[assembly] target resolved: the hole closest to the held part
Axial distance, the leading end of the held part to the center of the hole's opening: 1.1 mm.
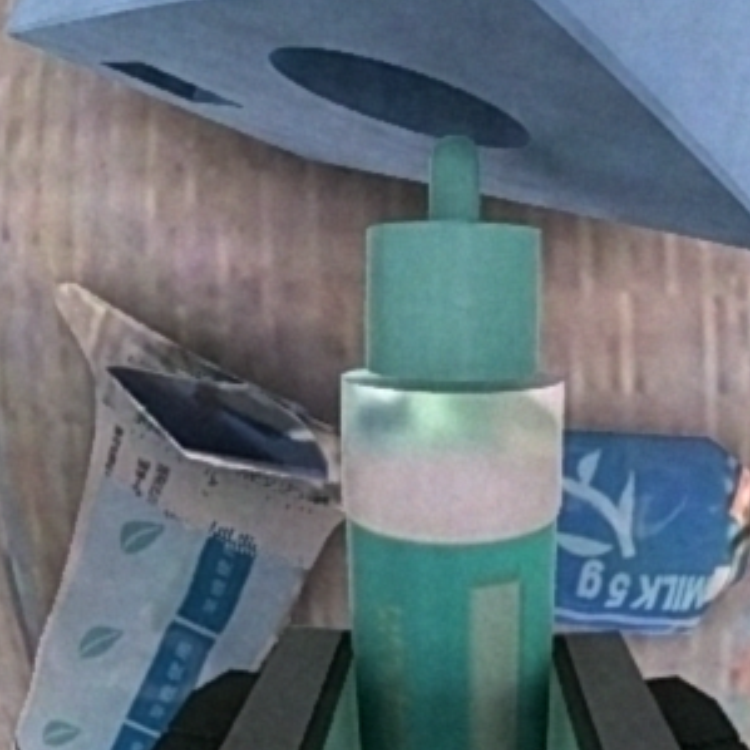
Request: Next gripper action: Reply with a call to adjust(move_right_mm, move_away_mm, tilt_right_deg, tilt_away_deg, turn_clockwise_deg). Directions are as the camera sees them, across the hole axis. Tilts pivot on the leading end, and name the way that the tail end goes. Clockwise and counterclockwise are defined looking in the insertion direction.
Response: adjust(-5.2, 0.1, -16, 3, 0)
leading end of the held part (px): (456, 134)
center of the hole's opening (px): (398, 102)
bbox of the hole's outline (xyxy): [269, 46, 530, 148]
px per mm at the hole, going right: 12.4
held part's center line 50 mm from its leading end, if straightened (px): (299, 680)
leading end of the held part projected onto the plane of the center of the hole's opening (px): (460, 121)
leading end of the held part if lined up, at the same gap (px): (394, 115)
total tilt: 16 degrees
